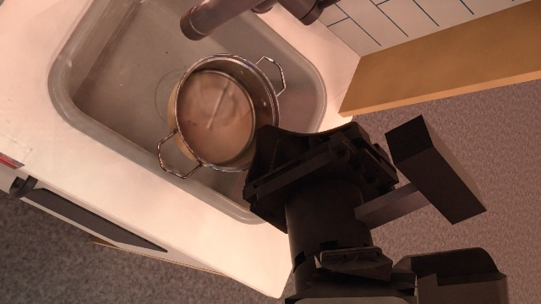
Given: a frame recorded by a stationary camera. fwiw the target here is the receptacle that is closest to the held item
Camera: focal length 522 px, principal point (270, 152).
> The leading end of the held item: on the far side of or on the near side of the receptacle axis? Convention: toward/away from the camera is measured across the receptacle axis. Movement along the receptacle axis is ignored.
near side
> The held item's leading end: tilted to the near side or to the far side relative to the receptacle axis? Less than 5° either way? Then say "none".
none
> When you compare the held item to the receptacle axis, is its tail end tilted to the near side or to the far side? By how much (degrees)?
0°
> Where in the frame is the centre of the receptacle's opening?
(212, 88)
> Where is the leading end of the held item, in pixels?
(213, 117)
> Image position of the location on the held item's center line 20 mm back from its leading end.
(224, 114)
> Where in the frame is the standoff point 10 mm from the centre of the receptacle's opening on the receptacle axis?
(217, 86)
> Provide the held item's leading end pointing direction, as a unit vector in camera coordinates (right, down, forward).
[-0.55, 0.08, 0.83]
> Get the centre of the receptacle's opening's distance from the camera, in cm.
47.7 cm
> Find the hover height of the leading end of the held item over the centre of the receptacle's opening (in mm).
8
